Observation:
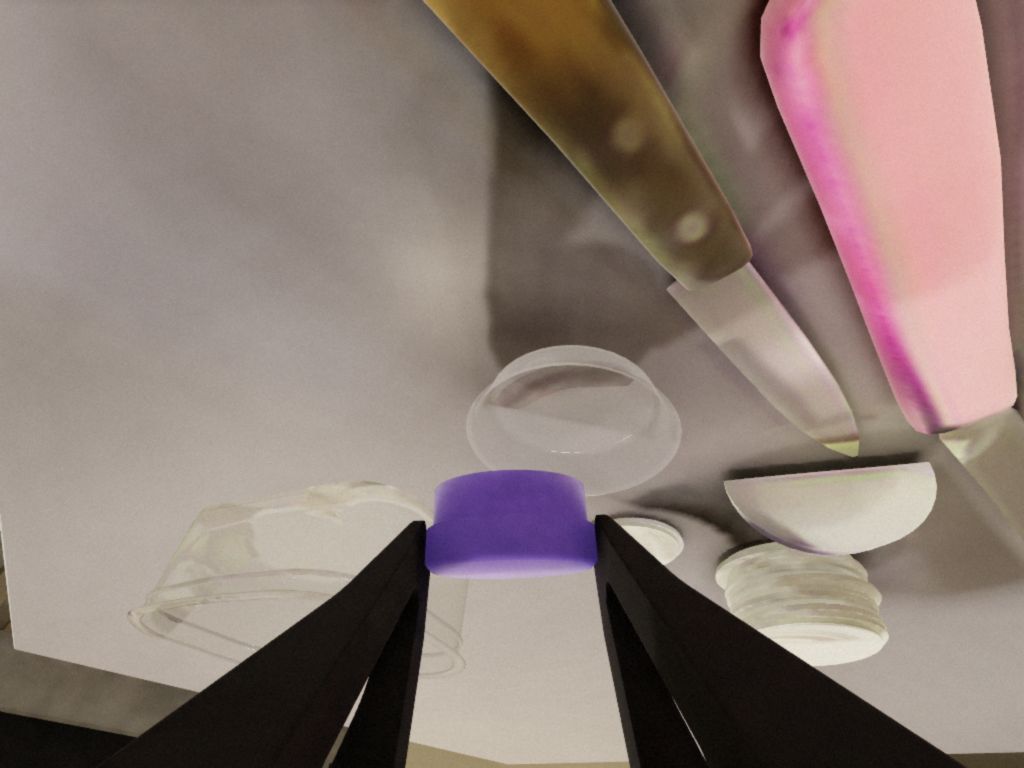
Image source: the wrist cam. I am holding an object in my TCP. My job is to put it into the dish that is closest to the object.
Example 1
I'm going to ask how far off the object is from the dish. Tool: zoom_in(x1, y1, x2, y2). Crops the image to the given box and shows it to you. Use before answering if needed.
zoom_in(290, 278, 780, 768)
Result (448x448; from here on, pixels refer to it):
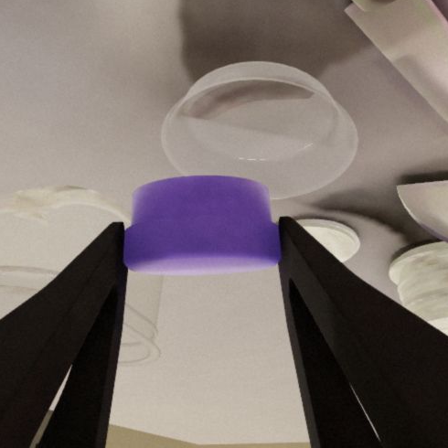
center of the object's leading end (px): (200, 195)
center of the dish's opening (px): (256, 146)
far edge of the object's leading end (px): (200, 210)
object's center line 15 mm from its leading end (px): (202, 252)
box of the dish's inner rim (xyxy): [166, 81, 351, 196]
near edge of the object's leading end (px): (200, 174)
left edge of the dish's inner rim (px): (166, 139)
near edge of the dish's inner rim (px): (265, 80)
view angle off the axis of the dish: 52°
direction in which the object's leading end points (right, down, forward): [-0.03, -0.89, 0.46]
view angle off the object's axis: 75°
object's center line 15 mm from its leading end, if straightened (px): (194, 246)
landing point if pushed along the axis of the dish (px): (207, 138)
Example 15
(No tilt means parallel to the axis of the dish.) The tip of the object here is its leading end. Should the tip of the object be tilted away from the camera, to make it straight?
Yes
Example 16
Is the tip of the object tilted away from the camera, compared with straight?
No
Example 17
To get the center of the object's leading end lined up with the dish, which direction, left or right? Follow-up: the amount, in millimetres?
right, 15.1 mm
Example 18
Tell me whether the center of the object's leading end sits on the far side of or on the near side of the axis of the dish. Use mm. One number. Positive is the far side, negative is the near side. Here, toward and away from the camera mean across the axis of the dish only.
-2.2
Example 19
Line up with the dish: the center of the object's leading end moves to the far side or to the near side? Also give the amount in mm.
far side, 2.2 mm
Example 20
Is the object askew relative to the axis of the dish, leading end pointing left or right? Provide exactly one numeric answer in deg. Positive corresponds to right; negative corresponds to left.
-7
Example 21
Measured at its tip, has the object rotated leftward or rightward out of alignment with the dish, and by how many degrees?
Leftward, 7°
